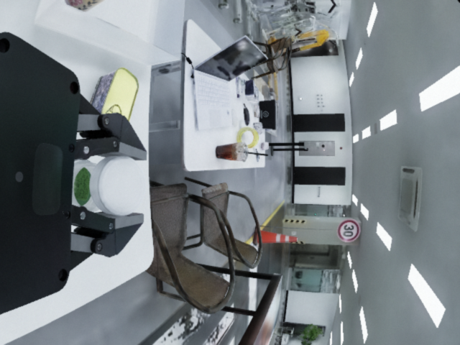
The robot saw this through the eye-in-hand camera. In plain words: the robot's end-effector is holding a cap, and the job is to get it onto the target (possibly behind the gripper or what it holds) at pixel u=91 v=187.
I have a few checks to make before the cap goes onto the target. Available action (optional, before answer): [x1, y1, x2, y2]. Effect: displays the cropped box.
[50, 140, 160, 250]
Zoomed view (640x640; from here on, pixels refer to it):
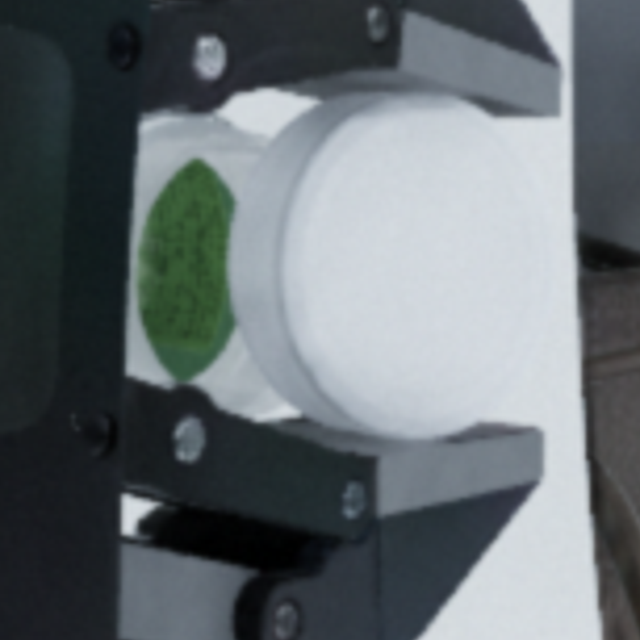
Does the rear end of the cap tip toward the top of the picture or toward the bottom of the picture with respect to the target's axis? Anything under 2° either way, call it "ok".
ok
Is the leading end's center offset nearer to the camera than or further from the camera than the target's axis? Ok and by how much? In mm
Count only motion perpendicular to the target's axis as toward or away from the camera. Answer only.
further, 7 mm
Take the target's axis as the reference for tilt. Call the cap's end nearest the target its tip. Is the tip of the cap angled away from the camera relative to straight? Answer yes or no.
yes
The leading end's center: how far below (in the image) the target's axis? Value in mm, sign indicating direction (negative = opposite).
-3
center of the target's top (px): (242, 276)
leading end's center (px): (374, 262)
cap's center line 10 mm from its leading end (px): (421, 266)
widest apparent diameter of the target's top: 291 px
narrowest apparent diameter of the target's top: 223 px
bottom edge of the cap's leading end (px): (366, 432)
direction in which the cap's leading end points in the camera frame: [-0.87, 0.00, 0.49]
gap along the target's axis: 18 mm
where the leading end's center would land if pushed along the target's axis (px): (284, 256)
